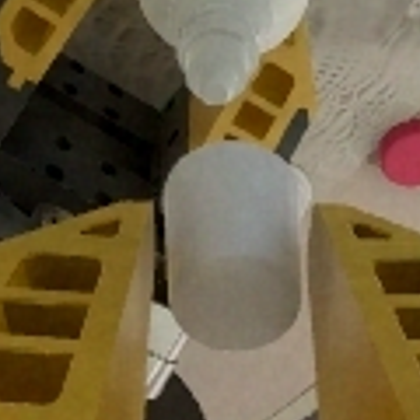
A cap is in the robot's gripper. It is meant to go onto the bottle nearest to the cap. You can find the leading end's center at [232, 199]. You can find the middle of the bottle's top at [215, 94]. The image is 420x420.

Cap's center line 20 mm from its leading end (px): [234, 266]
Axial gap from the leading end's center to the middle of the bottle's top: 27 mm
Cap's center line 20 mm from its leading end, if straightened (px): [232, 279]
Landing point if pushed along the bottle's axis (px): [232, 113]

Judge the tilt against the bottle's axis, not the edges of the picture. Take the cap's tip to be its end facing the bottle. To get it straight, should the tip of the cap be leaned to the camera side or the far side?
Lean it 8° to the camera side.

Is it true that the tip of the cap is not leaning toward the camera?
Yes

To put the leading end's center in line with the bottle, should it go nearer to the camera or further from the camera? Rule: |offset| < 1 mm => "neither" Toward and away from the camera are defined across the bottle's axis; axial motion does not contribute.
Nearer

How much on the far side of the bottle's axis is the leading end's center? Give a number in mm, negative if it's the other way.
5
